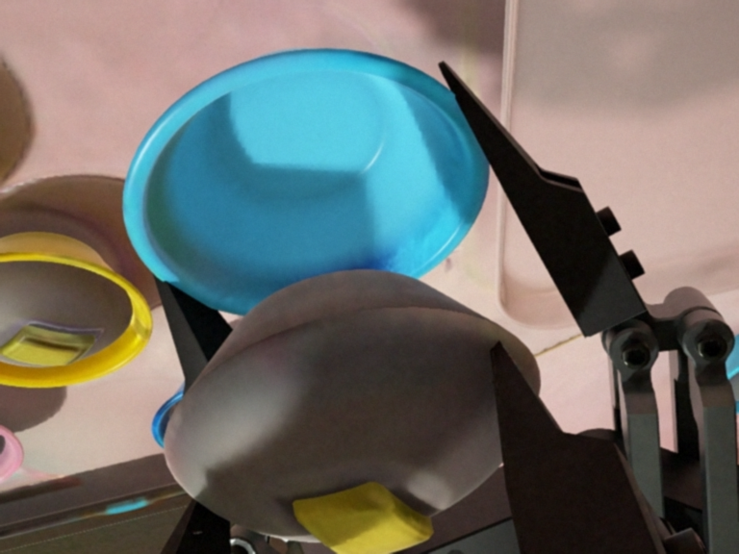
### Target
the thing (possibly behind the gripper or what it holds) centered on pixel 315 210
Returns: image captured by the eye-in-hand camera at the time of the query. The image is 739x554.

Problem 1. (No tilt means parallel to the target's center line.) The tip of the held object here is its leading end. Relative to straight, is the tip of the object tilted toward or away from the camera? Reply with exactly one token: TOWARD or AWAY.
AWAY
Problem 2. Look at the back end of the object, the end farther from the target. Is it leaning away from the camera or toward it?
Toward it
